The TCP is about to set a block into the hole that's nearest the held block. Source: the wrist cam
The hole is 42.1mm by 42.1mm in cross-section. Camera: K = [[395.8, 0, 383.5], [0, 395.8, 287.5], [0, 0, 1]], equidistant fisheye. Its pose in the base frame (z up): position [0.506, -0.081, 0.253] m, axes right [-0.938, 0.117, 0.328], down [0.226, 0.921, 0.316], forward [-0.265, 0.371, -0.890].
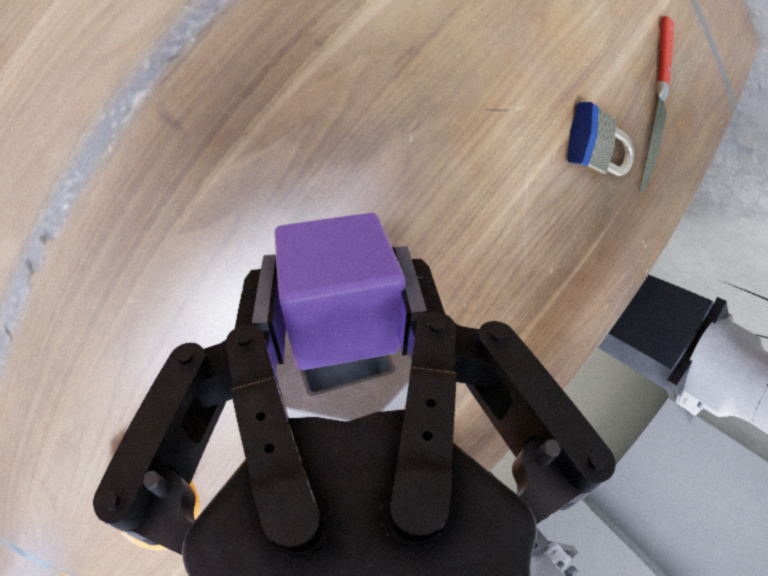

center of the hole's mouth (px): [339, 347]
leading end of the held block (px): [339, 325]
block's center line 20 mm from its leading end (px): [337, 291]
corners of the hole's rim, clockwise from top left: [291, 326], [365, 308], [392, 369], [310, 393]
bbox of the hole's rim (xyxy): [291, 308, 392, 393]
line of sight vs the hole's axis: 34°
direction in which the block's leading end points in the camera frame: [-0.03, 0.71, 0.70]

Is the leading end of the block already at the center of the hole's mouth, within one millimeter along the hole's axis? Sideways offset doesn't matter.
no
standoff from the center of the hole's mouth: 37.0 mm
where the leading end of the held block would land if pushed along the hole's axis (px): [343, 369]

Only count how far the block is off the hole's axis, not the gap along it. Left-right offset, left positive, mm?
-0.8 mm

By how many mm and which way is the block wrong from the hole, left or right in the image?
0.8 mm right

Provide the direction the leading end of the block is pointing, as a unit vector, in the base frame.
[0.00, 0.91, -0.41]

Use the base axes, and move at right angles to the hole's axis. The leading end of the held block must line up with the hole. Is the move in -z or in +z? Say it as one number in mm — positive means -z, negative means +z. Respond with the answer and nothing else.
11.6

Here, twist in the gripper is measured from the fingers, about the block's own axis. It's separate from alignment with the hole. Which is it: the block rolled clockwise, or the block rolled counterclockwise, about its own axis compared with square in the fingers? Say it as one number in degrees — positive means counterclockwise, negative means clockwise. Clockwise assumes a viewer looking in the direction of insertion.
7

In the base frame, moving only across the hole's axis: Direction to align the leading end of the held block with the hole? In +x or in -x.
-x

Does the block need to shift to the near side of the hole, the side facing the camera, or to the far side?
far

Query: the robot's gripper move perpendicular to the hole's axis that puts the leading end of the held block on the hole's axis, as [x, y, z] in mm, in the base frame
[-2.2, -6.0, -11.6]

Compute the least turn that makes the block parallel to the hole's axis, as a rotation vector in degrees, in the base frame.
[-3, 0, 0]

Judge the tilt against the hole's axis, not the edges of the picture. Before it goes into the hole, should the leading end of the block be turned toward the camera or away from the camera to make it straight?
away

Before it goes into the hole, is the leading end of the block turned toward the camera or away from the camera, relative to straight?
toward
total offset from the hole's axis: 13.3 mm
